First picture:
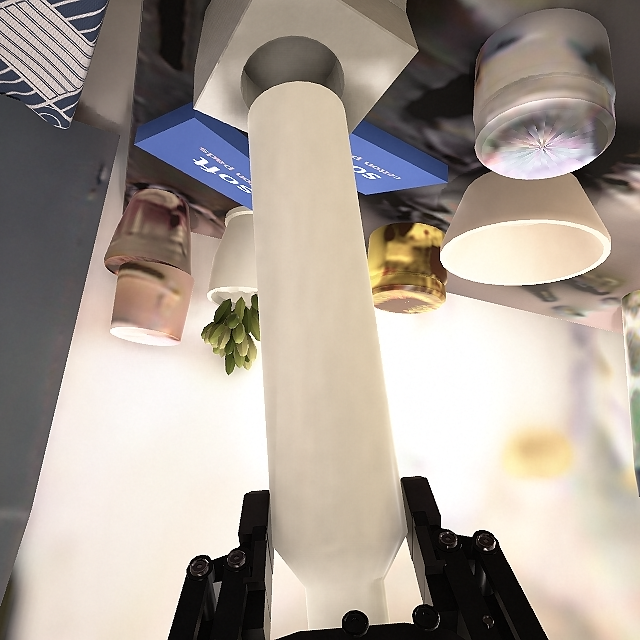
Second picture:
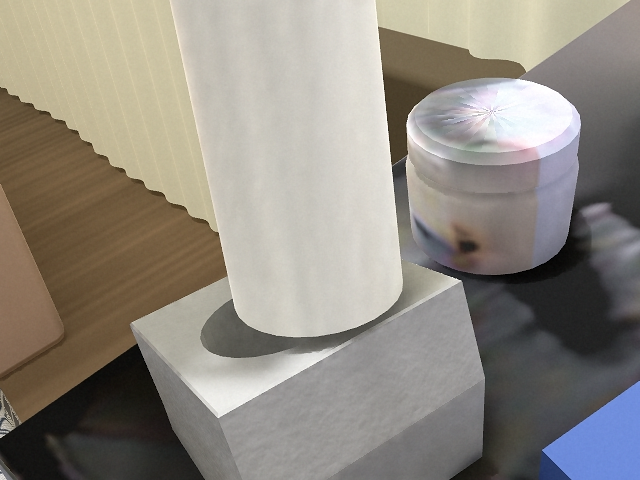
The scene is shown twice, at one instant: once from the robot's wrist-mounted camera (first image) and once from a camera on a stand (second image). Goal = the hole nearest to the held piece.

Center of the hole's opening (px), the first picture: (292, 86)
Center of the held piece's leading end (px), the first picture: (296, 120)
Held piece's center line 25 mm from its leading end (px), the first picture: (301, 167)
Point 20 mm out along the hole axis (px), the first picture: (296, 117)
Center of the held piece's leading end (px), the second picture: (318, 290)
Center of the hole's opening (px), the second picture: (280, 310)
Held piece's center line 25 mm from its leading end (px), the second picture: (303, 197)
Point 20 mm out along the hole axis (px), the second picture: (256, 241)
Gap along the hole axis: 5 mm
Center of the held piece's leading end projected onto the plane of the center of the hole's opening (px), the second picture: (323, 308)
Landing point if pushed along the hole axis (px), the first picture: (295, 112)
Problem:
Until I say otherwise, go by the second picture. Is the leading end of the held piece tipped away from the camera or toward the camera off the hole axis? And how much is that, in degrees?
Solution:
Away, 5°
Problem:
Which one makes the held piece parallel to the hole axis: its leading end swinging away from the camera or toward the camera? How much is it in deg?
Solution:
Toward, 5°
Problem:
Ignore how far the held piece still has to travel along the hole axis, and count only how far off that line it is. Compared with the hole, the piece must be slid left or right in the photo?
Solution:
Left
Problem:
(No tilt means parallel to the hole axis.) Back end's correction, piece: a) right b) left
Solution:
b
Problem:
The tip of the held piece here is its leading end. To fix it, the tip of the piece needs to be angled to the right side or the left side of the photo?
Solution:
It needs to be angled to the right side.
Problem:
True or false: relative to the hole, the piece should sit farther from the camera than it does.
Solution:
True
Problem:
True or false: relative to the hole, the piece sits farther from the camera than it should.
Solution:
False
